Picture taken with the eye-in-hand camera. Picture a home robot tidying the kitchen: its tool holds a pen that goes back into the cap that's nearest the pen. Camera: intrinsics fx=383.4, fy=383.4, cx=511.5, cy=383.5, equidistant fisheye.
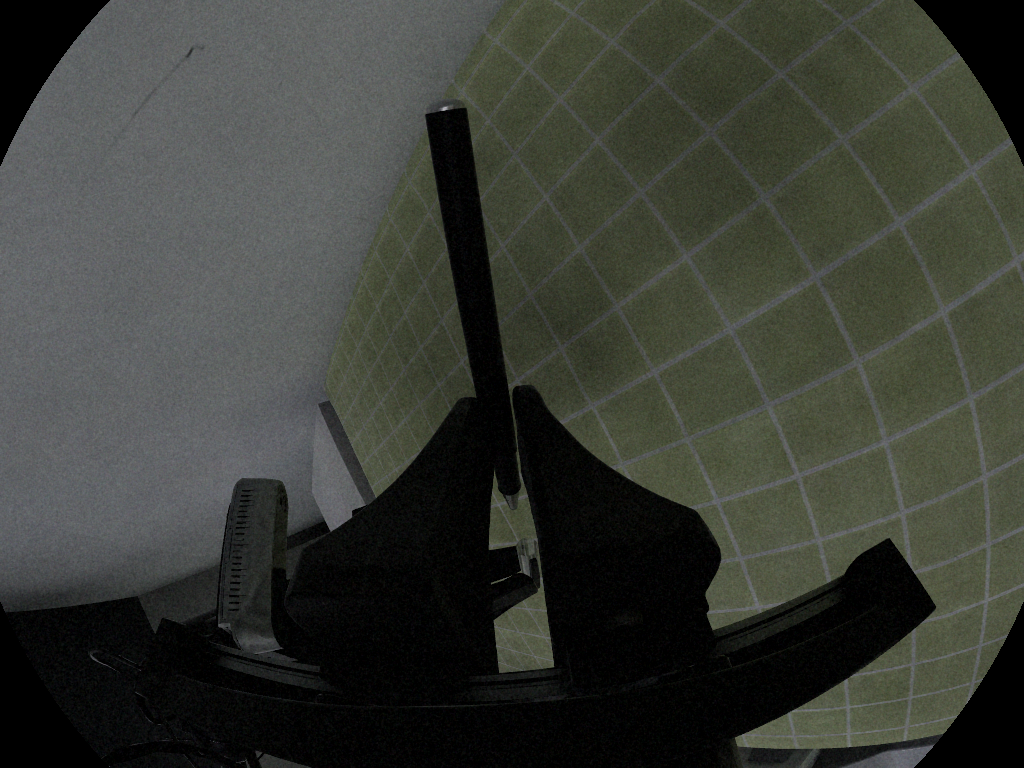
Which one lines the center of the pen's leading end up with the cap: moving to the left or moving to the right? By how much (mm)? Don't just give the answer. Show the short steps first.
Leading end at (513, 507), cap at (527, 546)
Gap along the axis ≈ 30.9 mm
Pushed straight in, it lands at (519, 540)
Its miss has a component of 6.6 px to the left
Scale that way ≈ 2.2 px/mm
Offset = 6.6 / 2.2 = 3.0 mm
Answer: Right, 3.0 mm
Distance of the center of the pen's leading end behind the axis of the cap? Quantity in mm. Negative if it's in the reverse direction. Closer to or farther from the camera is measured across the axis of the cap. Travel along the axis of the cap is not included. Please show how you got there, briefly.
Leading end at (513, 507), cap at (527, 546)
Gap along the axis ≈ 30.9 mm
Pushed straight in, it lands at (519, 540)
Its miss has a component of 7.5 px away from the viewer
Scale that way ≈ 1.93 px/mm
Offset = 7.5 / 1.93 = 3.9 mm
Answer: +3.9
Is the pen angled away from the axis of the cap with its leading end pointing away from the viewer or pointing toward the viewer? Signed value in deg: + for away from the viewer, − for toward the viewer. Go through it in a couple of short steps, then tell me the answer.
Leading end at (513, 507)
50 mm back along its center line: (497, 421)
If it were straight, that would be at (498, 420)
The difference has a component of 0.7 px toward the viewer
At about 2.43 px/mm, that's 0.7 / 2.43 = 0.3 mm
Its tail end leans asin(0.3 / 50) = 0° that way
Answer: 0
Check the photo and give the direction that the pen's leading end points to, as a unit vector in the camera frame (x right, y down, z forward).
[0.10, 0.75, 0.66]
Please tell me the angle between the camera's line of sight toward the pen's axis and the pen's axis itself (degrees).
31°
